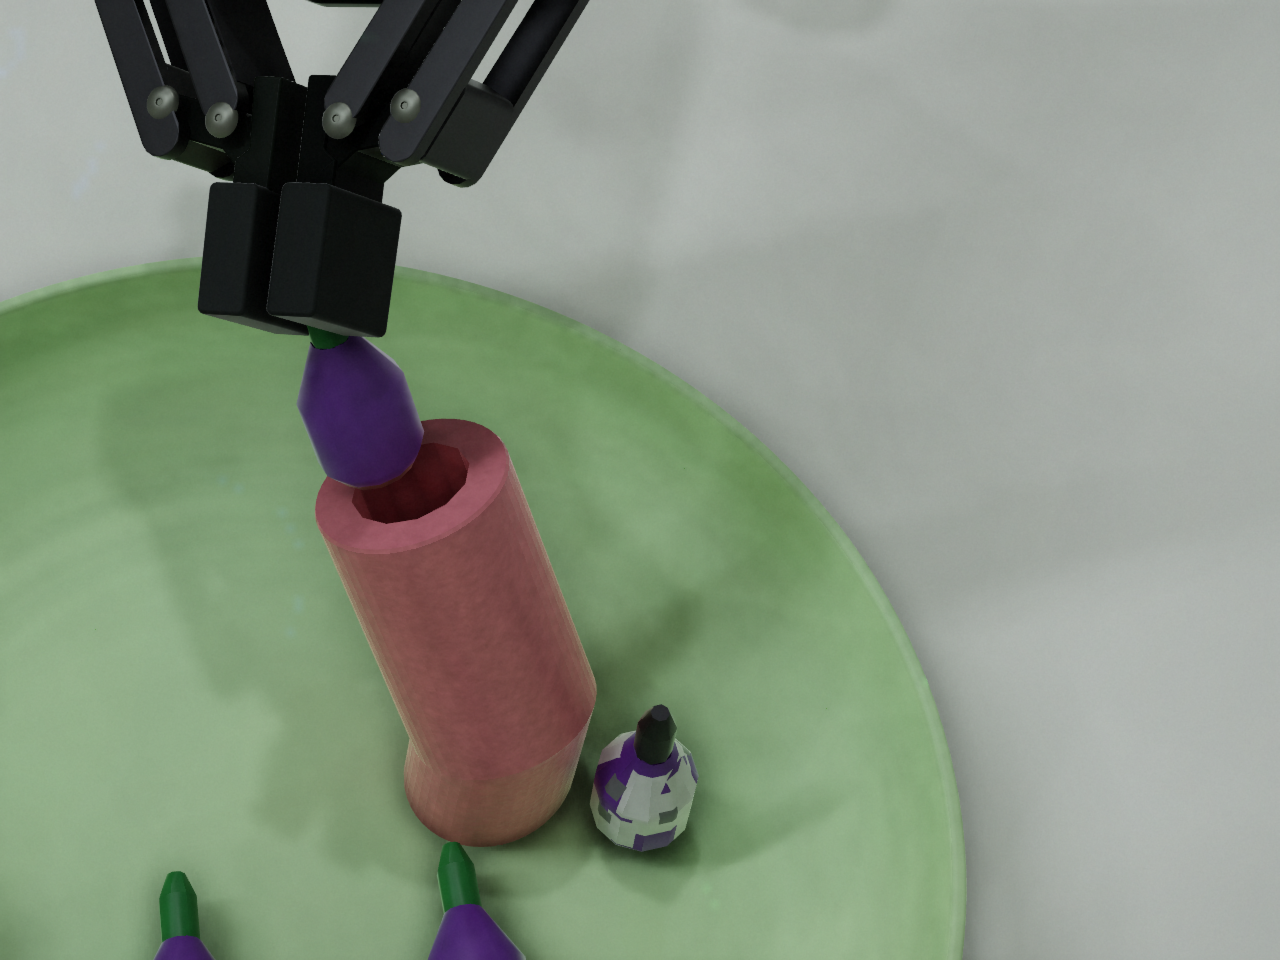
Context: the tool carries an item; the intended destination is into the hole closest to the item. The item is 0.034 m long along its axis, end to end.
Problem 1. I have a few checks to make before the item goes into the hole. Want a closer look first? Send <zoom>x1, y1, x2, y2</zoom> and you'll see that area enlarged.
<zoom>240, 270, 570, 600</zoom>
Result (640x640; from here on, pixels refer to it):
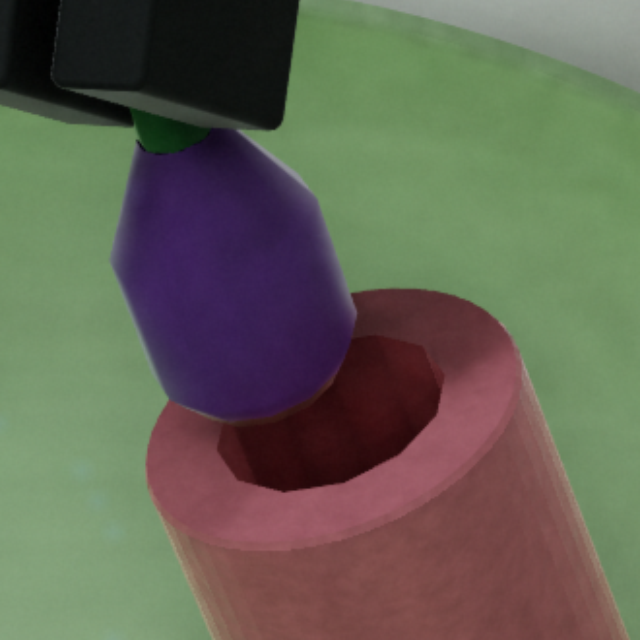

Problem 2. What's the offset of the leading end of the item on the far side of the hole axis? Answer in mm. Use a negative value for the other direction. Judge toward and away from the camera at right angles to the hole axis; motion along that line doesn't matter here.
2.2

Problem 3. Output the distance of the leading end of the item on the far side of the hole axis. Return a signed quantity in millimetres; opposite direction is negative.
2.2
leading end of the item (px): (268, 381)
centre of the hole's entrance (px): (330, 412)
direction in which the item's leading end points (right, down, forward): [0.24, 0.77, 0.59]

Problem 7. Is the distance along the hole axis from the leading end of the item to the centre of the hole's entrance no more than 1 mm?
no
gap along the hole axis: 3.1 mm
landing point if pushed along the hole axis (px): (281, 413)
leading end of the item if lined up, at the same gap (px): (317, 379)
